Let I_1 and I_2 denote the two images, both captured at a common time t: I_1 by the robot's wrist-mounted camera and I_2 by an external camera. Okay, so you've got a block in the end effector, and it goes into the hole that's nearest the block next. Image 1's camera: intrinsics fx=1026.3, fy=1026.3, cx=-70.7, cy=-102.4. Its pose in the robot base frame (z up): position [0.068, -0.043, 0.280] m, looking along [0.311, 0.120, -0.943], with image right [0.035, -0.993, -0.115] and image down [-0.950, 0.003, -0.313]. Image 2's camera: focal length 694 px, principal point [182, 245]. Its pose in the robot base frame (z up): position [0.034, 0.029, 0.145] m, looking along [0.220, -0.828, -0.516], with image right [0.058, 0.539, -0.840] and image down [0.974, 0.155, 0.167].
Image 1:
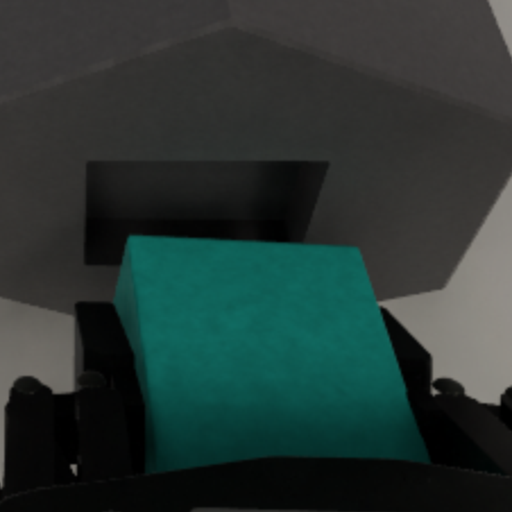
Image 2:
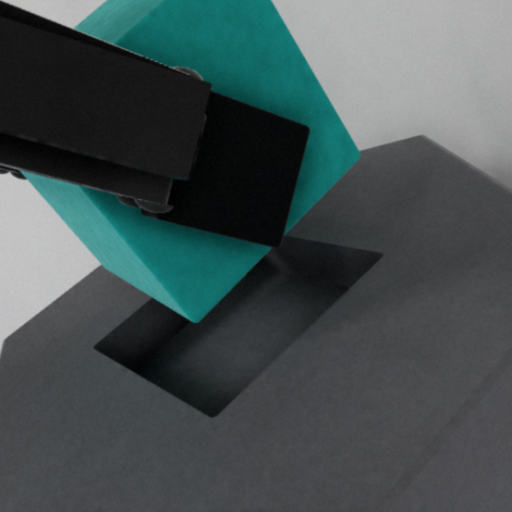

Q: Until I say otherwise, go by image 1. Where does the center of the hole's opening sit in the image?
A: [196, 217]
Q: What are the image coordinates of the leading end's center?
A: [221, 303]
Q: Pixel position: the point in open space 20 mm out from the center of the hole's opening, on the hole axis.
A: [210, 325]
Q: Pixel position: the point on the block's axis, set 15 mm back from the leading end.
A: [237, 382]
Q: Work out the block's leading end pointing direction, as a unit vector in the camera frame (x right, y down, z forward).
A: [0.04, -0.60, 0.80]
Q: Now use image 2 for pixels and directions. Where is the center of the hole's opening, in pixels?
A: [227, 304]
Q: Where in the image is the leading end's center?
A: [221, 219]
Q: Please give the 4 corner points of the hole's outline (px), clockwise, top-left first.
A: [91, 347], [237, 227], [385, 253], [213, 419]
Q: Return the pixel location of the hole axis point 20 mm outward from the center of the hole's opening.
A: [179, 213]
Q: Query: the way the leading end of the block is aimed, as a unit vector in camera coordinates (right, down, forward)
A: [0.56, 0.71, 0.43]
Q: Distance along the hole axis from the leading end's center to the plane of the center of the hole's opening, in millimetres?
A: 12.3 mm
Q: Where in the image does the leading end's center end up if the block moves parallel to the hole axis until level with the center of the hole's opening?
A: [248, 271]
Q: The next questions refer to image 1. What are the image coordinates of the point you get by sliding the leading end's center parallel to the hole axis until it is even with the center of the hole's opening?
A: [212, 240]
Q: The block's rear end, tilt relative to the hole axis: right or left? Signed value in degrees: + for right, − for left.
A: +3
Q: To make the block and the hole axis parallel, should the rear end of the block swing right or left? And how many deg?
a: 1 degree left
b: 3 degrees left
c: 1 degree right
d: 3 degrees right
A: b
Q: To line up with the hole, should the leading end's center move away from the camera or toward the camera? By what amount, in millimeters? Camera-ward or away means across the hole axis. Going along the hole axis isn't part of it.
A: Toward, 9.3 mm
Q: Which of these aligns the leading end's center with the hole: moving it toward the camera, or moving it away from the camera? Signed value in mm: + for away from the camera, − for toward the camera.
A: -9.3
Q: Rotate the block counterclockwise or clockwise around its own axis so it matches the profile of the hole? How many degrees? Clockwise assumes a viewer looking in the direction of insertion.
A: Counterclockwise, 6 degrees
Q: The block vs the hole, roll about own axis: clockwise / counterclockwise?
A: Clockwise
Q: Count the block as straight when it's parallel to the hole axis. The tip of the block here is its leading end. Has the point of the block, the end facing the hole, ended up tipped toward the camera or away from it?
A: Away from it
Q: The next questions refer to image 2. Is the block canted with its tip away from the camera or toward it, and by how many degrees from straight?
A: Tip away from the camera, 3°
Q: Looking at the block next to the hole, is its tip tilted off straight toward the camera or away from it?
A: Its tip is tilted off away from the camera.
